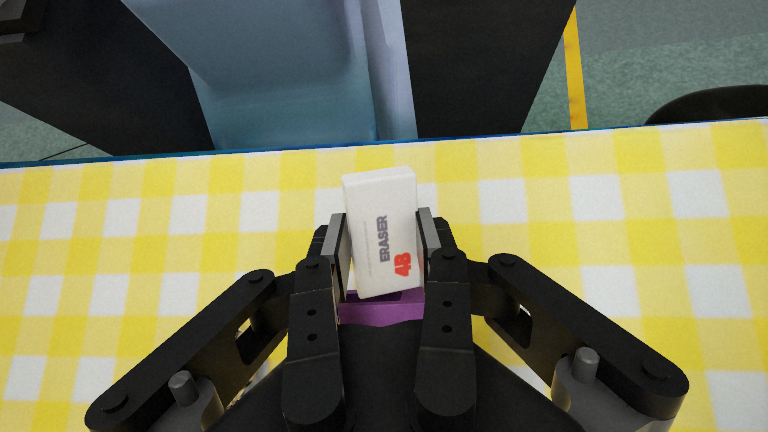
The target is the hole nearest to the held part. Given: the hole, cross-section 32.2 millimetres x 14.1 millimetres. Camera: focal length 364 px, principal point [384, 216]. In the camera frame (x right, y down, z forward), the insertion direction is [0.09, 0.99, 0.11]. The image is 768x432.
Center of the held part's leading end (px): [387, 286]
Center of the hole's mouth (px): [369, 297]
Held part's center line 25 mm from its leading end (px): [384, 243]
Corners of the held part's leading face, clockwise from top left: [355, 285], [413, 273], [421, 287], [359, 300]
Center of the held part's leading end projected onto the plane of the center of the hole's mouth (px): [388, 297]
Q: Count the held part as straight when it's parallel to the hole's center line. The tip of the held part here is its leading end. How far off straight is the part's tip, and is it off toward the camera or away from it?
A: 20°, away from the camera
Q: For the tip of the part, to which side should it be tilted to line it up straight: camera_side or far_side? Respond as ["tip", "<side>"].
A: ["tip", "camera_side"]
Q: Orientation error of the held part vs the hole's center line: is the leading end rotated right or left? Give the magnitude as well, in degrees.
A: 0°
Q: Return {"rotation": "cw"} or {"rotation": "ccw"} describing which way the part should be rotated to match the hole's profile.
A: {"rotation": "cw"}
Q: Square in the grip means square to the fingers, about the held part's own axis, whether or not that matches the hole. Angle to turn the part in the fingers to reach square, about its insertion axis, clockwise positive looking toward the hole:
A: +13°
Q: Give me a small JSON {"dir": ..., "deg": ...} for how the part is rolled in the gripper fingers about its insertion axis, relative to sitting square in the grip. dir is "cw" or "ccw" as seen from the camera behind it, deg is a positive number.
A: {"dir": "ccw", "deg": 13}
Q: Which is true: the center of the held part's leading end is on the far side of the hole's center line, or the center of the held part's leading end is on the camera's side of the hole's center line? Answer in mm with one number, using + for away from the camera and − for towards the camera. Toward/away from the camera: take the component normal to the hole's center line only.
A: -2.8
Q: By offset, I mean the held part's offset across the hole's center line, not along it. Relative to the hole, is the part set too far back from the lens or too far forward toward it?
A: Too far forward toward the lens, 2.8 mm.
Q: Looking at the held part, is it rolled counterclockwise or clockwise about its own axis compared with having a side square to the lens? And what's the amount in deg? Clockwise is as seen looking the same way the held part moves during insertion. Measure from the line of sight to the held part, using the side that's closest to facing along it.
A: 11° counterclockwise
